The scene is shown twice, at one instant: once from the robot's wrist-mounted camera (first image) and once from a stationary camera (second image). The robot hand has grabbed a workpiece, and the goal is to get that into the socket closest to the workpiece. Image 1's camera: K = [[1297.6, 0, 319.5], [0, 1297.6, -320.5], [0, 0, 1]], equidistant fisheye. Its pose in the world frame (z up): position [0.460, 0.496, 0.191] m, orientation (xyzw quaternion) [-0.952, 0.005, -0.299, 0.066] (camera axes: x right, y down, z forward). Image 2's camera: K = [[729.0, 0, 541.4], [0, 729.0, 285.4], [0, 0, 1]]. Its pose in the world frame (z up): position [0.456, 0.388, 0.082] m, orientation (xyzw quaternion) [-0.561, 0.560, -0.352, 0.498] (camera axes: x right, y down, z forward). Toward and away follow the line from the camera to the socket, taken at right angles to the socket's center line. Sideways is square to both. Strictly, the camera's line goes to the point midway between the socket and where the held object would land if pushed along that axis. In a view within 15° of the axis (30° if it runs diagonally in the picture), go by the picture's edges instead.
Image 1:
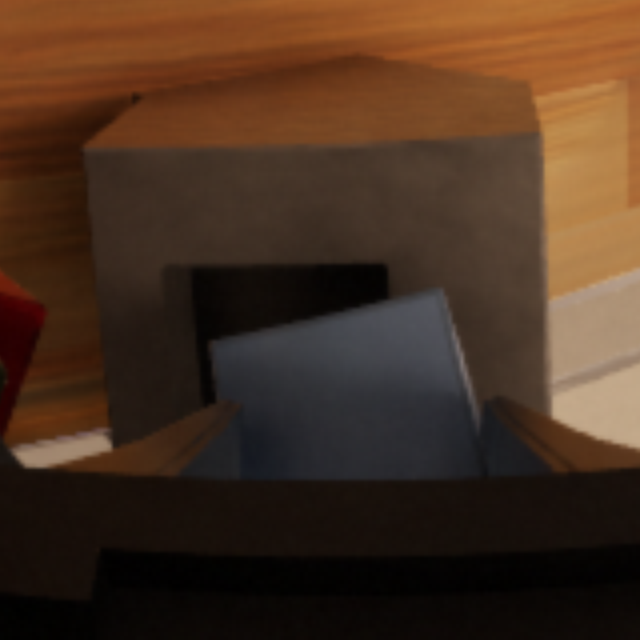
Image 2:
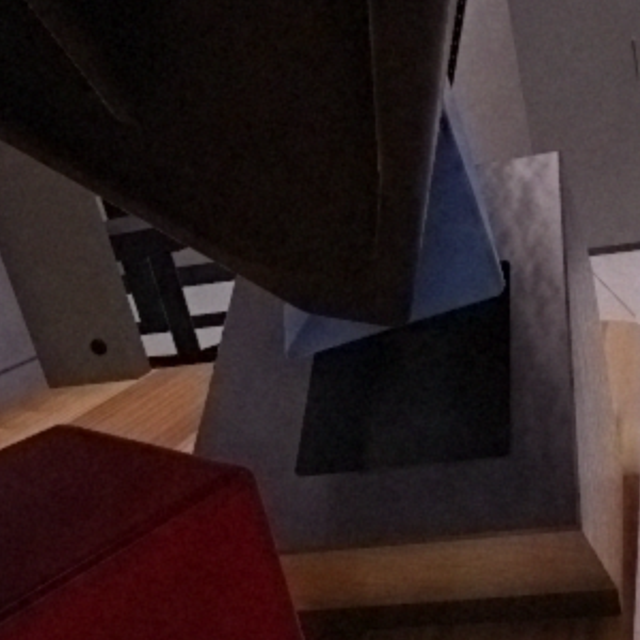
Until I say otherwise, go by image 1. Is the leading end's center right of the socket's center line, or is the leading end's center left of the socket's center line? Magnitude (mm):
Right, 11.0 mm
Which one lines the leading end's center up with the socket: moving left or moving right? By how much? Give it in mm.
Left, 11.0 mm
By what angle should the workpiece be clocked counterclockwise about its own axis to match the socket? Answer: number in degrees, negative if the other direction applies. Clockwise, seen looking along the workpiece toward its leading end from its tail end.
-12
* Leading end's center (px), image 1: x=355, y=410
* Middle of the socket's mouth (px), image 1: x=280, y=364
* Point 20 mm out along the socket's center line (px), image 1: x=257, y=426
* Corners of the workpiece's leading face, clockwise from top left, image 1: x=209, y=339, x=441, y=284, x=498, y=473, x=273, y=524
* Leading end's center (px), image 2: x=386, y=242
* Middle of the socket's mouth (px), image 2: x=408, y=362
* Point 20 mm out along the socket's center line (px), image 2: x=348, y=286
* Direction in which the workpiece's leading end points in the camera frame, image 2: [0.19, 0.58, 0.79]
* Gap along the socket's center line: 13.2 mm
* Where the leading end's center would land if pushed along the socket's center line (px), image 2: x=420, y=294
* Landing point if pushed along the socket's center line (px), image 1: x=363, y=370
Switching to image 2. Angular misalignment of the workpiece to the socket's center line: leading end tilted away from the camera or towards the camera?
Towards
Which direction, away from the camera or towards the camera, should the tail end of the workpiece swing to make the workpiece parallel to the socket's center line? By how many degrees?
Towards, 2 deg
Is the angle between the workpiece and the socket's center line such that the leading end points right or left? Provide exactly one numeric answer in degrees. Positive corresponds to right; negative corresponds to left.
-2
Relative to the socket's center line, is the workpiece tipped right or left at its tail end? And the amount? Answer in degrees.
Right, 2 deg
